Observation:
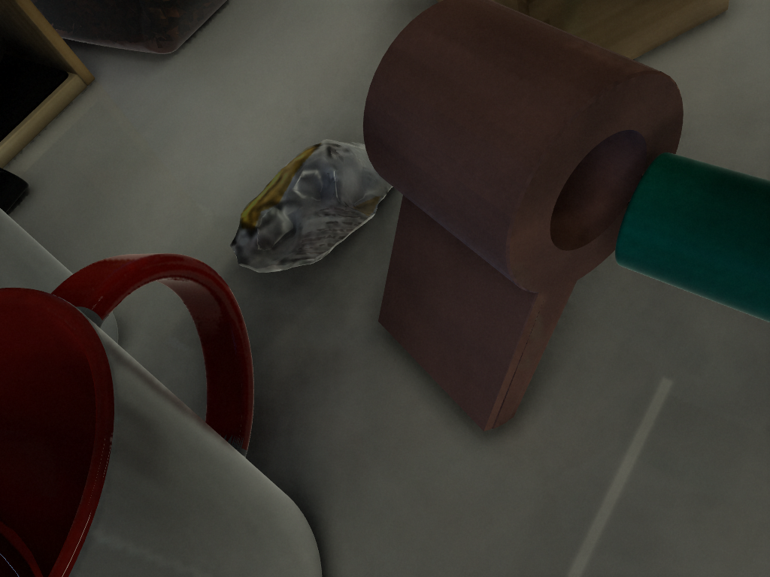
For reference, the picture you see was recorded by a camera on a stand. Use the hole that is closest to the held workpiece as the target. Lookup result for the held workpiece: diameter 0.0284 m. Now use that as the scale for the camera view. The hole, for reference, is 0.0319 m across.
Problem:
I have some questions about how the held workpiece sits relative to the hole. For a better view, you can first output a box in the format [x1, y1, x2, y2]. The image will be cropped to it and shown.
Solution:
[390, 0, 770, 380]
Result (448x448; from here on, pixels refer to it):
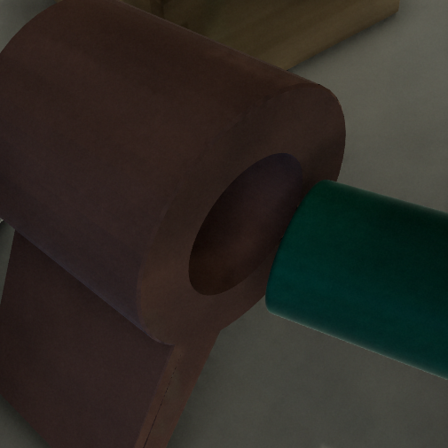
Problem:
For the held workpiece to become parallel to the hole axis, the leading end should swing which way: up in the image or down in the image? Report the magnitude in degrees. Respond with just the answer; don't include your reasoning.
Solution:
12° up
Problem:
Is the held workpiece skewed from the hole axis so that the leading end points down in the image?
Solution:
Yes
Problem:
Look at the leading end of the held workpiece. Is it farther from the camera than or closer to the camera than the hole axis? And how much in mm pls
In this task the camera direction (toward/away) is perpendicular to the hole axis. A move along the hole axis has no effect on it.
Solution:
8.1 mm farther
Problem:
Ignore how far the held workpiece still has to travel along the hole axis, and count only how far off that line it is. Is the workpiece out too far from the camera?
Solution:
Yes
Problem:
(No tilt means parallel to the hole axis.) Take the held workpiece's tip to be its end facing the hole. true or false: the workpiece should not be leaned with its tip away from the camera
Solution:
false
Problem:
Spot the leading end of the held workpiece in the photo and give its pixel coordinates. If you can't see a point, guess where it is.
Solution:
(295, 246)
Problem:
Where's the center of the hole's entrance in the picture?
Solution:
(246, 227)
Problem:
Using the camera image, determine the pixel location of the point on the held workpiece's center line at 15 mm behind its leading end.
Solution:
(371, 271)
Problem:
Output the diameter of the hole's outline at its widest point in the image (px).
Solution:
166
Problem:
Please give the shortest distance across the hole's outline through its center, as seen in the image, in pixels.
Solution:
74
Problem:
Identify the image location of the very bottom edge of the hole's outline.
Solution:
(201, 294)
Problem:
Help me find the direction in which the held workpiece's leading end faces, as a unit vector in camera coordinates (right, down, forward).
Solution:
[-0.78, -0.38, 0.50]
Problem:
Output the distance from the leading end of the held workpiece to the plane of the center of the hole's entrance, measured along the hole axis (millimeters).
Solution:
7.2
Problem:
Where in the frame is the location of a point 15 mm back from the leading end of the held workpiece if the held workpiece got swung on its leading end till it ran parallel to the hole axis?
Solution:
(359, 284)
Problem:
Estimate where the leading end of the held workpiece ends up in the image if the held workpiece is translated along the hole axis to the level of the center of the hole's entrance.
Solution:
(267, 230)
